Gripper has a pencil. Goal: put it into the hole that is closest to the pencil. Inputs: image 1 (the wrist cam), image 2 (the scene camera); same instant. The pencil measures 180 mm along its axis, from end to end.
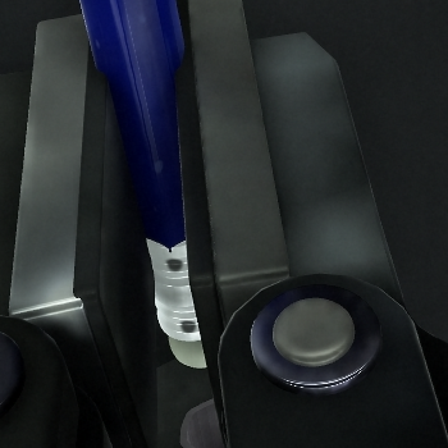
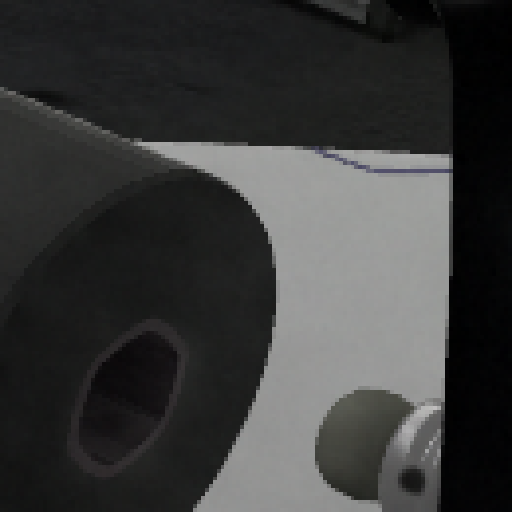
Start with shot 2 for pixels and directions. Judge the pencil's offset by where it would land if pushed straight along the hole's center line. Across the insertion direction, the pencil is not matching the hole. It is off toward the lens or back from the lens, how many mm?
Toward the lens, 1.5 mm.

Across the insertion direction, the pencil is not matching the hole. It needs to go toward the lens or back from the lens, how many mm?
Back from the lens, 1.5 mm.

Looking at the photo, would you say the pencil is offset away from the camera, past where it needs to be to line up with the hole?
No

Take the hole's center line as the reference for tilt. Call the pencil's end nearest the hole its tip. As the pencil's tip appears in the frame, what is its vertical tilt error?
Tip tilted down

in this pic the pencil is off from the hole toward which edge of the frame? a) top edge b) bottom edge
a

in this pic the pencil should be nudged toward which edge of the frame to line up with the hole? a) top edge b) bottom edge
b

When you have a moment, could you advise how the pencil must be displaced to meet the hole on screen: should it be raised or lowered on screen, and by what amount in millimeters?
Lowered, 2.9 mm

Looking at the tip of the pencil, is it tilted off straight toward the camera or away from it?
Away
